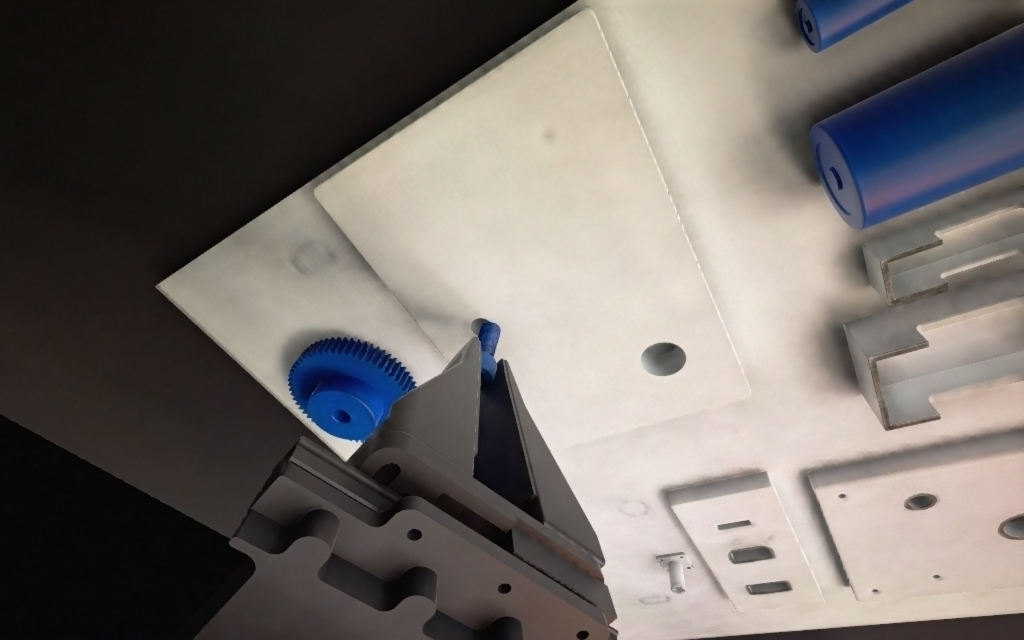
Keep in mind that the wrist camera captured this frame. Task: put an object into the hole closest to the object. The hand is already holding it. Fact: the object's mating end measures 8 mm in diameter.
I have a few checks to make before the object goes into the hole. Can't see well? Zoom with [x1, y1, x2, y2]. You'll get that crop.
[430, 290, 530, 390]
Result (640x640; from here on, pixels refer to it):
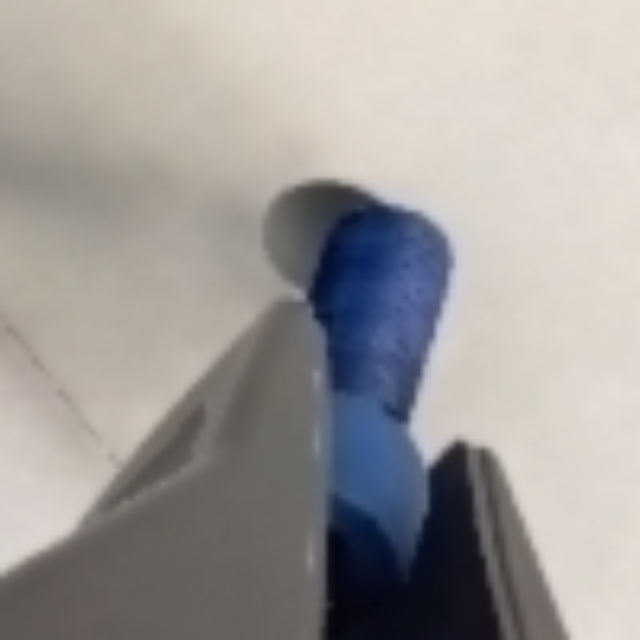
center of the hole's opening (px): [332, 242]
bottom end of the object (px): [389, 255]
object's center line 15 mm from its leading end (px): [339, 411]
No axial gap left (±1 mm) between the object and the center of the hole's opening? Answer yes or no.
yes
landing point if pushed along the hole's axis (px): [390, 253]
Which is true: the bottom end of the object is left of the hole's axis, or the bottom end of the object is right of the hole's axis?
right
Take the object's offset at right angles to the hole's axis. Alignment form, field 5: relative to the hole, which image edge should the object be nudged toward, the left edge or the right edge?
Left edge
